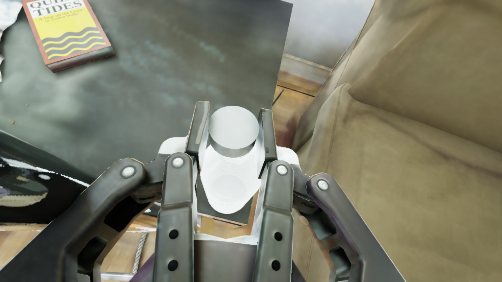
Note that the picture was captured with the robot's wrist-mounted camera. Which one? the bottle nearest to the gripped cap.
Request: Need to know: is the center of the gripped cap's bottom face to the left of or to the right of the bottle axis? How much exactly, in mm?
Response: 4 mm left

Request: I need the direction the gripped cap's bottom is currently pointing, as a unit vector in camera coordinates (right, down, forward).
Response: [-0.14, 0.47, 0.87]

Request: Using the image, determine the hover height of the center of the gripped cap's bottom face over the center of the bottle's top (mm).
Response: 9

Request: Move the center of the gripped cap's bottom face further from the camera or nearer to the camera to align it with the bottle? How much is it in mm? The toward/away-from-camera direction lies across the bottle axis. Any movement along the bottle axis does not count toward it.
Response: 0 mm

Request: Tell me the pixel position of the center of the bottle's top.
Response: x=238, y=143

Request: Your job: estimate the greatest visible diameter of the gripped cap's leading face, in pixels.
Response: 47

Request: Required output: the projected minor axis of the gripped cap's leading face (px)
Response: 40

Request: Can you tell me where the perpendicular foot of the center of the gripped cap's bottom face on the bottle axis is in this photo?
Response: x=239, y=137

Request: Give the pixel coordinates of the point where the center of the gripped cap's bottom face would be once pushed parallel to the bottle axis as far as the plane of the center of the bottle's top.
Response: x=231, y=142

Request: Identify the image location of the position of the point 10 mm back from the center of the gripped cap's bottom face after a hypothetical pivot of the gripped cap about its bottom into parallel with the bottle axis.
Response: x=233, y=128

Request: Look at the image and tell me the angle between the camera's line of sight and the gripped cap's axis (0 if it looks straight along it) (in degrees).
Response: 30

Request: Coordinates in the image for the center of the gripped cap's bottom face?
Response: x=232, y=136

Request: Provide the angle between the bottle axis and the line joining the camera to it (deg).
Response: 24
